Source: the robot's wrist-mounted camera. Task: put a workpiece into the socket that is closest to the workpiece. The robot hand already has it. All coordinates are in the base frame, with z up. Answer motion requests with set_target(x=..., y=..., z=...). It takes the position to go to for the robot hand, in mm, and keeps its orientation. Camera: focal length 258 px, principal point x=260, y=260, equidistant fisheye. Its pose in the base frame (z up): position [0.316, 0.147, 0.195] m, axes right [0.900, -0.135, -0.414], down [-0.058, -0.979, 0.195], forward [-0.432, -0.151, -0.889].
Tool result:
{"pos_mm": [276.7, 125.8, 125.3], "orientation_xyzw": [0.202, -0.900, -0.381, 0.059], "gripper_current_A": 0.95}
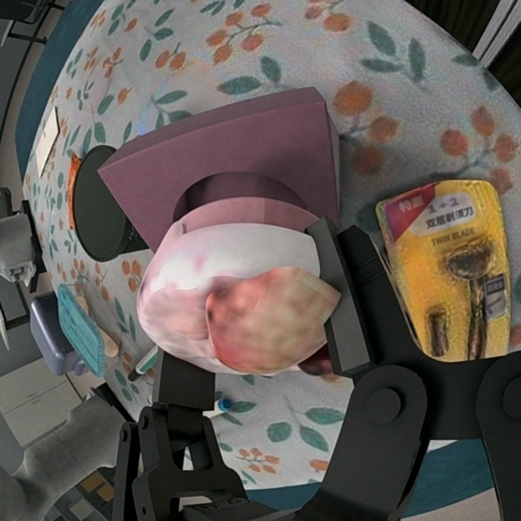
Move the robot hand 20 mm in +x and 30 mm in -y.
set_target(x=296.7, y=95.8, z=125.3)
